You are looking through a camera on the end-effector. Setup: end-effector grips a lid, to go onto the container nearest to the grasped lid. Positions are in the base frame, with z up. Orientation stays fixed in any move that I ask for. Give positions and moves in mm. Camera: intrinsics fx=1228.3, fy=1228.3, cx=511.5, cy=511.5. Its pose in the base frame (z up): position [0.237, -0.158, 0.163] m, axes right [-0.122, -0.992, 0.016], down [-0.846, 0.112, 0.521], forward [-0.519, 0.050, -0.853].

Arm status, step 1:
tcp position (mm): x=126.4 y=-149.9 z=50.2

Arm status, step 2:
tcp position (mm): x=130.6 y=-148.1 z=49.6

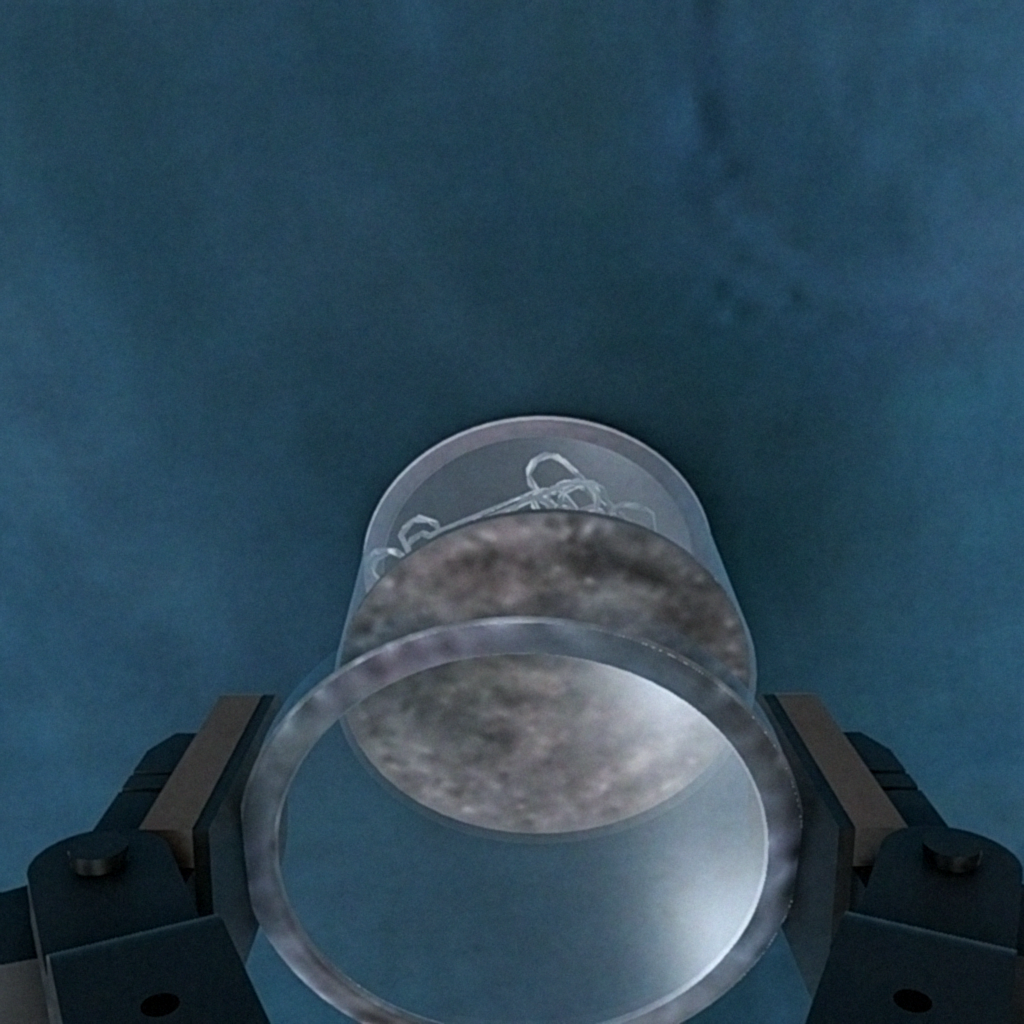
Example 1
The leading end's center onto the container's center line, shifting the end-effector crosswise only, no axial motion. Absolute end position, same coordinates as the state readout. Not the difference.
x=122.0 y=-151.2 z=49.6
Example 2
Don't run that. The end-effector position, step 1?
x=126.4 y=-149.9 z=50.2
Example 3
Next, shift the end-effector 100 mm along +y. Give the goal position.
x=130.6 y=-48.1 z=49.6
